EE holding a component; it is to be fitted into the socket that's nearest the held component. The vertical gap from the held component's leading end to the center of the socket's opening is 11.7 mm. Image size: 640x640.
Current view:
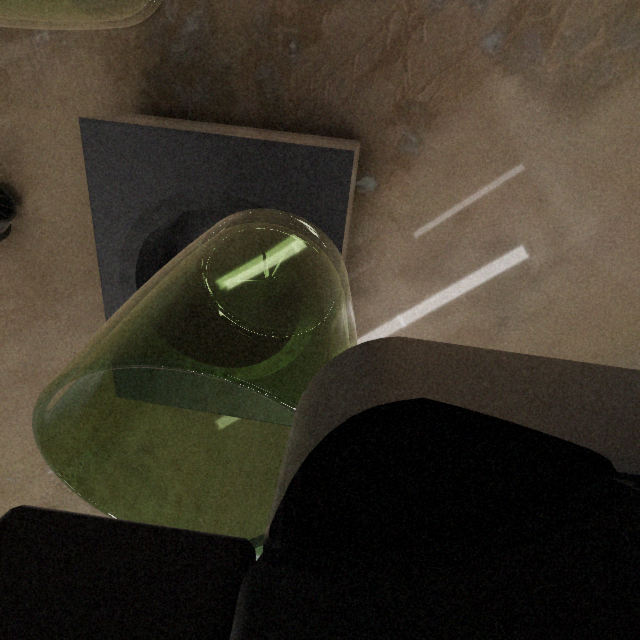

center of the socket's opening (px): [217, 295]
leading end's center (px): [273, 278]
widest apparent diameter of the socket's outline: 175 px
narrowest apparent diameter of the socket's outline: 148 px
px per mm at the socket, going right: 2.1
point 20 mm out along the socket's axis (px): [201, 314]
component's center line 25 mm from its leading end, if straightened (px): [257, 302]
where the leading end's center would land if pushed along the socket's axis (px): [279, 268]
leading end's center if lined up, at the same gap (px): [208, 305]
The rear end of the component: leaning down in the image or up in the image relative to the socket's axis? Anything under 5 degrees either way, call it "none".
down
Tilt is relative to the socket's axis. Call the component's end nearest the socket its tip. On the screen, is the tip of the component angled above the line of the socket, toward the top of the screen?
Yes
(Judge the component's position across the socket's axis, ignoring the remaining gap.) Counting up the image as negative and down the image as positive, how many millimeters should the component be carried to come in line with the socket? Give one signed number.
+14.2 mm
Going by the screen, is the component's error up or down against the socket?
The error is up on the screen.
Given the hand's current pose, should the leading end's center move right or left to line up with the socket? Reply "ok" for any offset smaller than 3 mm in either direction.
left
